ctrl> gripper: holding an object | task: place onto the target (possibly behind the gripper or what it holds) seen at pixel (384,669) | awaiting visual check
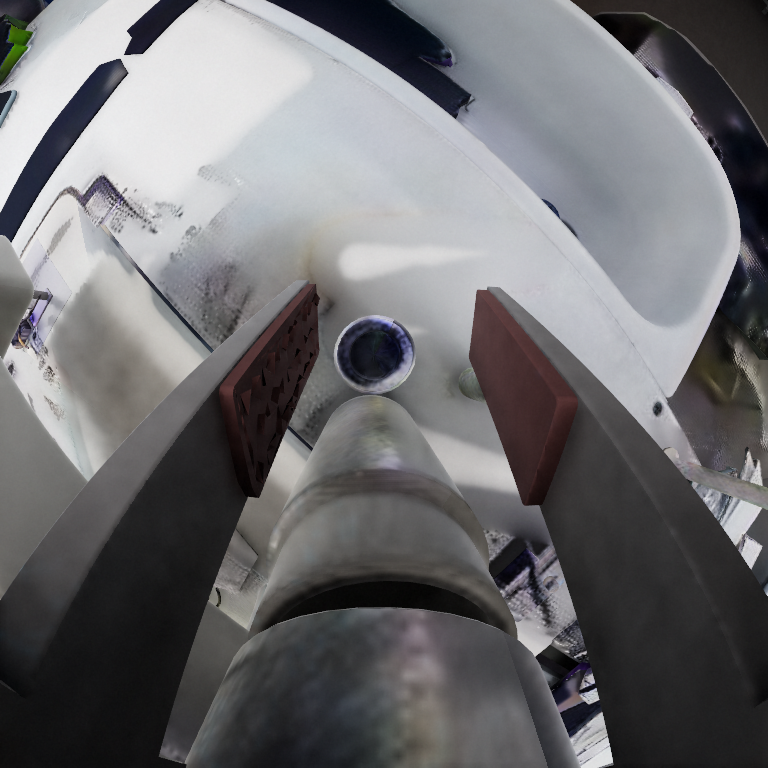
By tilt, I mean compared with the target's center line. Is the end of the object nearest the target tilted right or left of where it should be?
right
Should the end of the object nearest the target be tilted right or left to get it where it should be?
left
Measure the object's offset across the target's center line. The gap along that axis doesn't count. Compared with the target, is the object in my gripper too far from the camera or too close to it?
It's too far from the camera.
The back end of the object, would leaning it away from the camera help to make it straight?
No
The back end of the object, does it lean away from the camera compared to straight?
Yes
